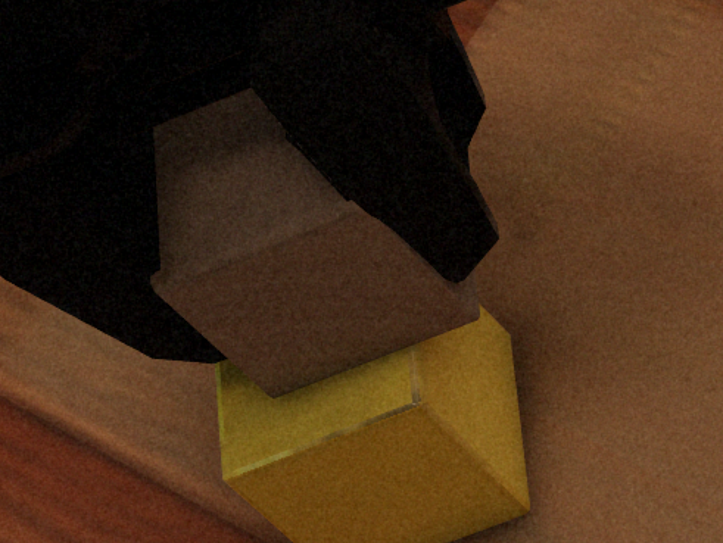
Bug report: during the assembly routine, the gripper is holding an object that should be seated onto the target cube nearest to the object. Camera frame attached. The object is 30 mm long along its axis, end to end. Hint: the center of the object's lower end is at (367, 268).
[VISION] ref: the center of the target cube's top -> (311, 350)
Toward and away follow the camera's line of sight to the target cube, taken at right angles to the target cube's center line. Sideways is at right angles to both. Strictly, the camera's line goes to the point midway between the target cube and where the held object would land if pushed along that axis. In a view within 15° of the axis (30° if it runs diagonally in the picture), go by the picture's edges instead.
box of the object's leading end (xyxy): [258, 135, 482, 403]
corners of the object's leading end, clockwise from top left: (258, 217), (460, 135), (482, 322), (273, 403)
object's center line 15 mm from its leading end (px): (308, 210)
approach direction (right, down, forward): [0.52, 0.48, 0.71]
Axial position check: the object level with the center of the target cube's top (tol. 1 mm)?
yes
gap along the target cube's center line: 0.03 cm
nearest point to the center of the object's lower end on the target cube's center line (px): (310, 349)
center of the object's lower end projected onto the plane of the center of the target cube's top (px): (369, 270)
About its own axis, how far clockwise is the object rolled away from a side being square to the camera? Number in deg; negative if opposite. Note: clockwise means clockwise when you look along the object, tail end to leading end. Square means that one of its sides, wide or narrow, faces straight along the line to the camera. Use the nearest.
31
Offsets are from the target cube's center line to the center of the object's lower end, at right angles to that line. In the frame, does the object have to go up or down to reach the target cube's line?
It has to go down in the frame.
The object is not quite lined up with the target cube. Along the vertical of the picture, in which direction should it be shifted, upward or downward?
Downward
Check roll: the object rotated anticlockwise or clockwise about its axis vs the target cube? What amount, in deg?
0 degrees
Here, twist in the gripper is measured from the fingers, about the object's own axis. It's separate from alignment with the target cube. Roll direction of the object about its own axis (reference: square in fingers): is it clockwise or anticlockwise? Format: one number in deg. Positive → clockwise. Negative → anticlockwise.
-1
